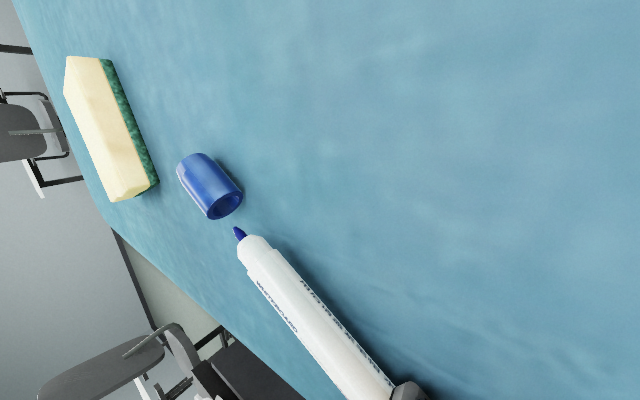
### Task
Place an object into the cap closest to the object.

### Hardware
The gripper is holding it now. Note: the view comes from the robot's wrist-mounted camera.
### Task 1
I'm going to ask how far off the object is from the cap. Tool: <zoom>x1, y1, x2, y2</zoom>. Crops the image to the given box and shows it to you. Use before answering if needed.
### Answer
<zoom>190, 190, 290, 290</zoom>
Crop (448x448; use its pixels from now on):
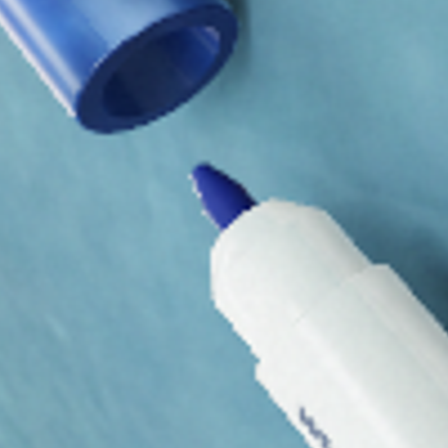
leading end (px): (199,169)
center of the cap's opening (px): (162,72)
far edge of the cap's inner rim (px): (180,95)
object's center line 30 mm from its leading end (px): (390,399)
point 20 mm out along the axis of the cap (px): (275,212)
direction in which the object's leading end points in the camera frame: [-0.68, -0.69, 0.25]
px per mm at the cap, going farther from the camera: 4.5
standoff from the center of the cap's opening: 12.1 mm
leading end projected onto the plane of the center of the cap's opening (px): (130,83)
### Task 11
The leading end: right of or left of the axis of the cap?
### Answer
left
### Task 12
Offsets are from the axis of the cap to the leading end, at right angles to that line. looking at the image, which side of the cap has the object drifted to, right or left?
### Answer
left
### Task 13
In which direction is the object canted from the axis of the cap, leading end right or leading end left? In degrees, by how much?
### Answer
left, 1°
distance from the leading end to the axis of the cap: 3.7 mm
